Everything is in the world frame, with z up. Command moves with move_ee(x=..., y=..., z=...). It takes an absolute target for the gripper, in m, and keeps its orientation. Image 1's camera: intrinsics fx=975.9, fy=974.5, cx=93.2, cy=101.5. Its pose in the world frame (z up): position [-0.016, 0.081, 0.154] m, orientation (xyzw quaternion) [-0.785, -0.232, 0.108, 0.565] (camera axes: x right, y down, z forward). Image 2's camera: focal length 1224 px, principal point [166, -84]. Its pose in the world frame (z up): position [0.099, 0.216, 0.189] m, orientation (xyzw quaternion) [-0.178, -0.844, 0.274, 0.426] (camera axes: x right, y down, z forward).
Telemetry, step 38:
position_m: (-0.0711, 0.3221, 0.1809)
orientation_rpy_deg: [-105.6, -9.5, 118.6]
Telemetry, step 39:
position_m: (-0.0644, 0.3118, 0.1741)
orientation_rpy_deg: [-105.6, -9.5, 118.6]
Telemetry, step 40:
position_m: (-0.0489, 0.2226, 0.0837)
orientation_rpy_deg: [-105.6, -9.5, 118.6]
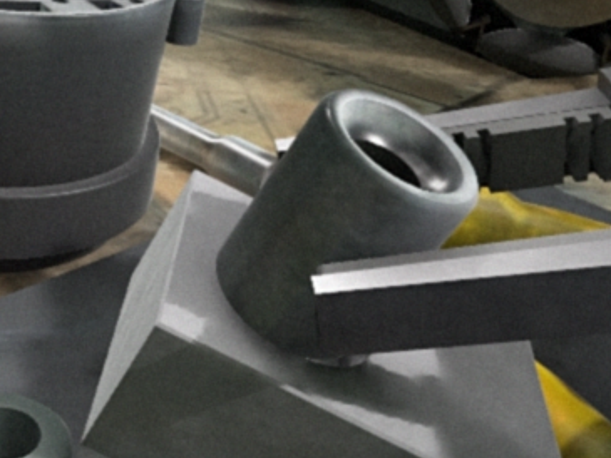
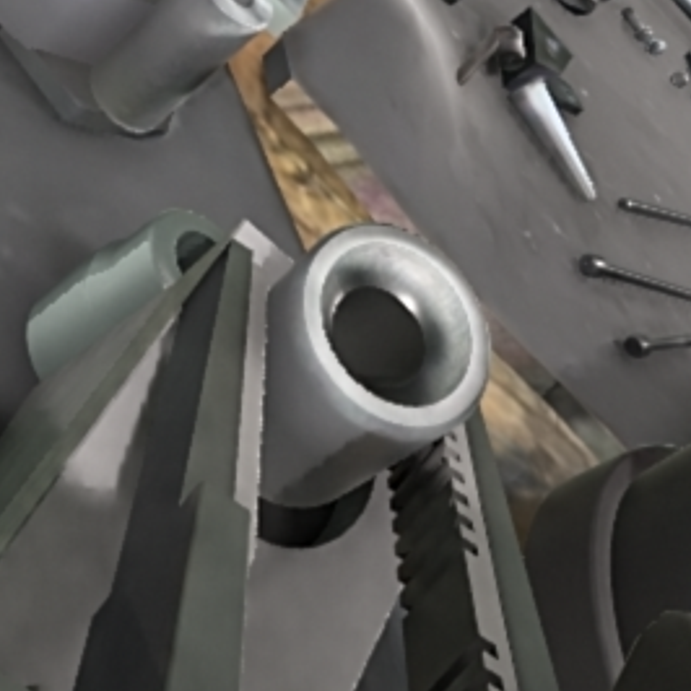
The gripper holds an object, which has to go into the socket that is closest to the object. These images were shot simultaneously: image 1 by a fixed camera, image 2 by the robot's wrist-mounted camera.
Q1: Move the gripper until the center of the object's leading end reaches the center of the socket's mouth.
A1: move_ee(x=-0.0475, y=0.2258, z=0.0817)

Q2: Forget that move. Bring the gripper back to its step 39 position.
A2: move_ee(x=-0.0644, y=0.3118, z=0.1741)
